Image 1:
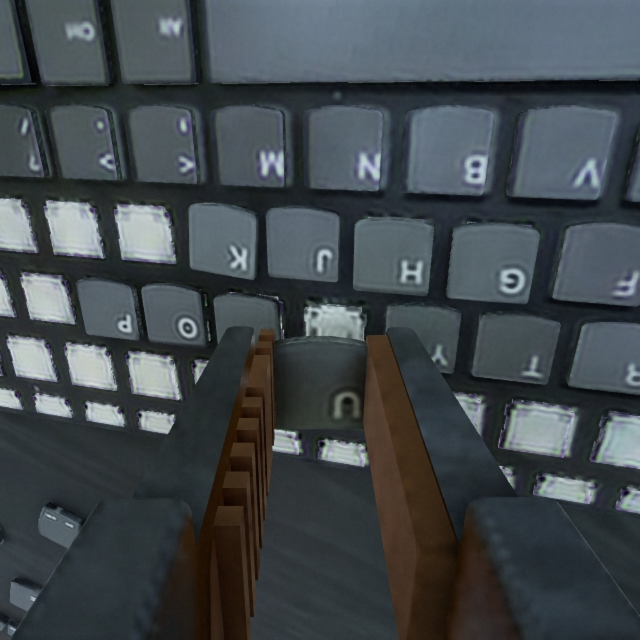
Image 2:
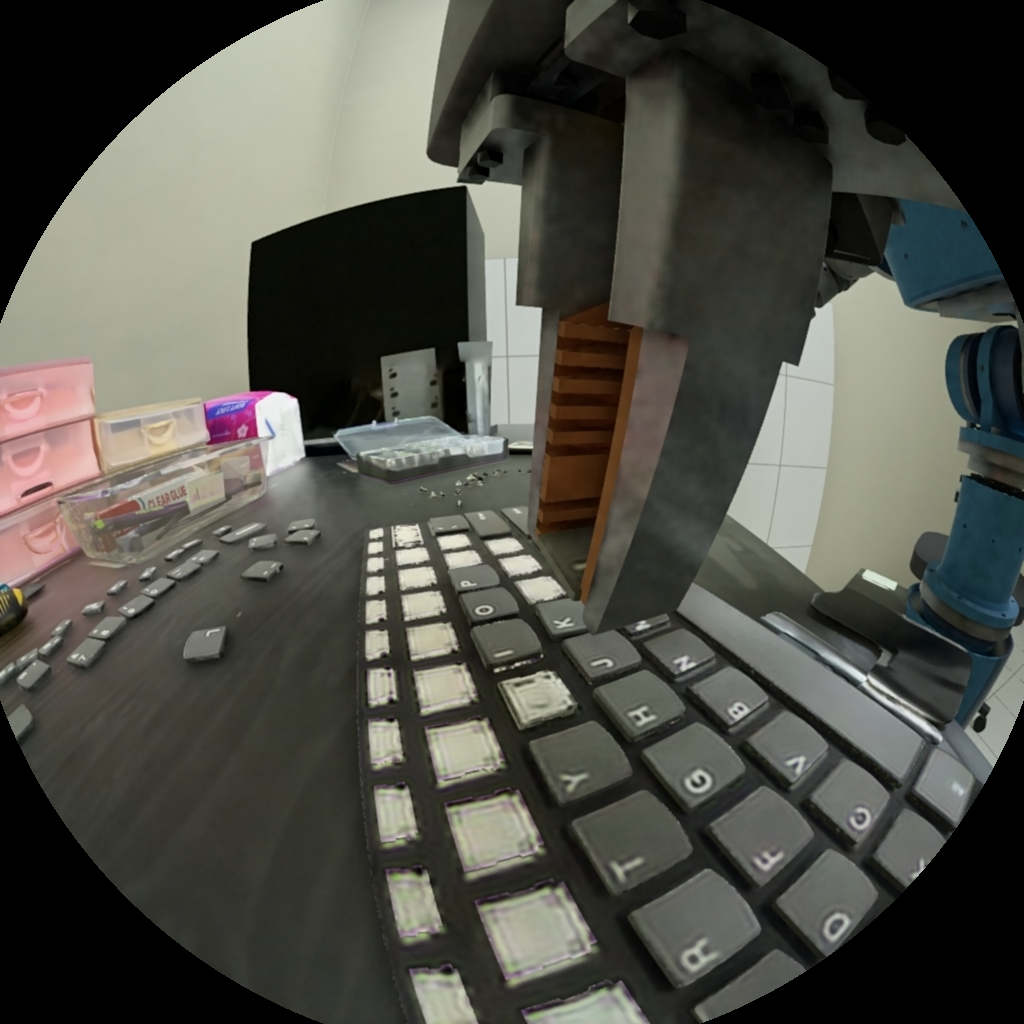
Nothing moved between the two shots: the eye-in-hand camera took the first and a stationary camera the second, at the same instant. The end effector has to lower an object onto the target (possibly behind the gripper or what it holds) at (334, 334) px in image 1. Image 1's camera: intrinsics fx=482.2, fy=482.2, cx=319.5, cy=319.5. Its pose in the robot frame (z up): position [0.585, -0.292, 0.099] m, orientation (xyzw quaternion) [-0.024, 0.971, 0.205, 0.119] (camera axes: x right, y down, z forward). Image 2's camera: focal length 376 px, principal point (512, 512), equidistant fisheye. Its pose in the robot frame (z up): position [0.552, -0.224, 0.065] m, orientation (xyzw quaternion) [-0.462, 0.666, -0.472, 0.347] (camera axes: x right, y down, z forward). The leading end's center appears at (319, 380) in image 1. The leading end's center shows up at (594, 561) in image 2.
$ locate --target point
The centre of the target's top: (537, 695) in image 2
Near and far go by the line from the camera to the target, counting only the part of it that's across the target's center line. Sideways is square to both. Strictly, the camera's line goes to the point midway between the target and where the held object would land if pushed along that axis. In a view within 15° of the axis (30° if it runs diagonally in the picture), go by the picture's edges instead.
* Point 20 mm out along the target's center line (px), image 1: (311, 379)
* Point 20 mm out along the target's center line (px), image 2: (538, 621)
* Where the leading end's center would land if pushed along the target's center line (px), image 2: (581, 699)
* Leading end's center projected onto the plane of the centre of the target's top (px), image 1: (357, 302)
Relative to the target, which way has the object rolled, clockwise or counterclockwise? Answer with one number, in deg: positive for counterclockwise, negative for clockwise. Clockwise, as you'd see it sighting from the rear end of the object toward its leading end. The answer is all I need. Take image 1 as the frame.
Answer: -1
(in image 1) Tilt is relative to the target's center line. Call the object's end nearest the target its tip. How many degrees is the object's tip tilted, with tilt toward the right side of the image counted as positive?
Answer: -14°
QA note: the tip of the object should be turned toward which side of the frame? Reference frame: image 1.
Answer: Right
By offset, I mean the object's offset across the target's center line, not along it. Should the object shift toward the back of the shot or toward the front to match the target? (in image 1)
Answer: Toward the back
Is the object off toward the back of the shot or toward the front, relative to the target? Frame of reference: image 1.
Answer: Toward the front
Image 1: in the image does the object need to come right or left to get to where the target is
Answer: left
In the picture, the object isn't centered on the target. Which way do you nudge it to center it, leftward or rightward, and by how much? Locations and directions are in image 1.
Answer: Leftward, 1 mm
